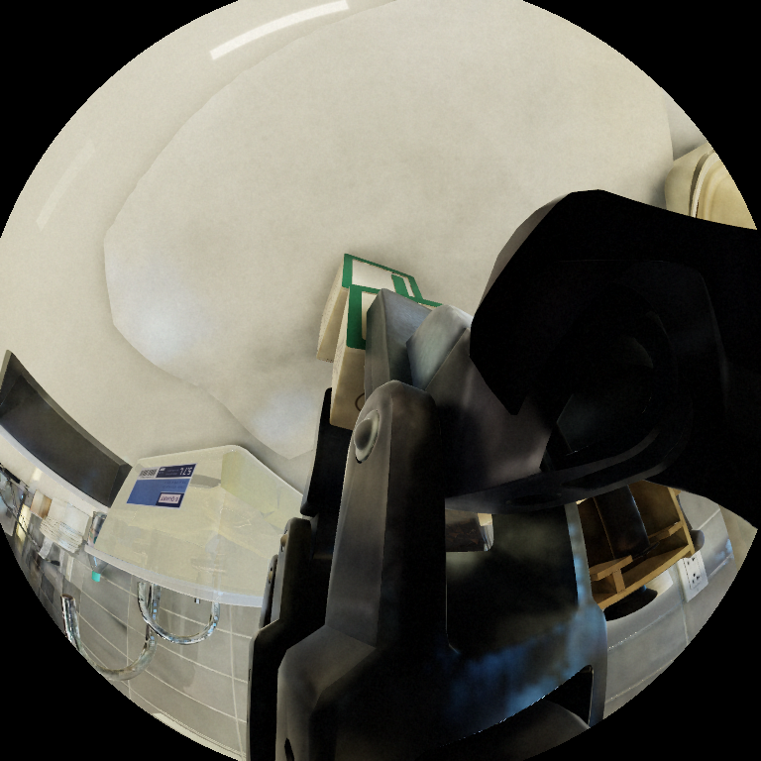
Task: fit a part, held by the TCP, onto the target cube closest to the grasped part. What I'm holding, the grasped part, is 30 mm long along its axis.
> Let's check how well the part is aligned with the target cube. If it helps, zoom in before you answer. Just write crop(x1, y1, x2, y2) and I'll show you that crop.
crop(220, 150, 490, 420)
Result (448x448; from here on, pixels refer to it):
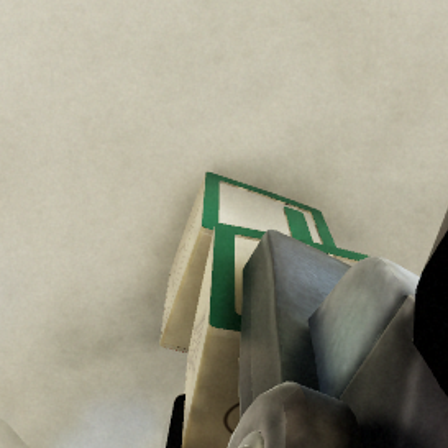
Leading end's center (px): (276, 305)
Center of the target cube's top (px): (248, 311)
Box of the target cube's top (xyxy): [158, 226, 348, 377]
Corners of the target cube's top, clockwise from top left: (201, 226), (348, 274), (285, 377), (158, 346)
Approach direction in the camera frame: [-0.09, -0.72, 0.69]
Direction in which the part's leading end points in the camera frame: [-0.06, -0.70, 0.72]
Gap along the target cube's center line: 3 mm
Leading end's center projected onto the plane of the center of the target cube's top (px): (274, 297)
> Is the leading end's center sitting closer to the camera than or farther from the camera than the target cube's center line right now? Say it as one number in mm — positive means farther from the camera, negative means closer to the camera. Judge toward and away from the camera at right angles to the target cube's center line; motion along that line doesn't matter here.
-3
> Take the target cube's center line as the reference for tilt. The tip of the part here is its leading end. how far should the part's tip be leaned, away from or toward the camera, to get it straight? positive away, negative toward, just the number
-2°
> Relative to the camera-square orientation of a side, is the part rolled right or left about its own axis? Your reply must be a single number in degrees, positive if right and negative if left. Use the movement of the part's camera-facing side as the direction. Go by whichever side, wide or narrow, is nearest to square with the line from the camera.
22
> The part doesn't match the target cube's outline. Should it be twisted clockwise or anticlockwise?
clockwise
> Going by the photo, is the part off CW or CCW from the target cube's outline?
It's off 8° CCW.
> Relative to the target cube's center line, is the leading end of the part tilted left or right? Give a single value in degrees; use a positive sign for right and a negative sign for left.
1
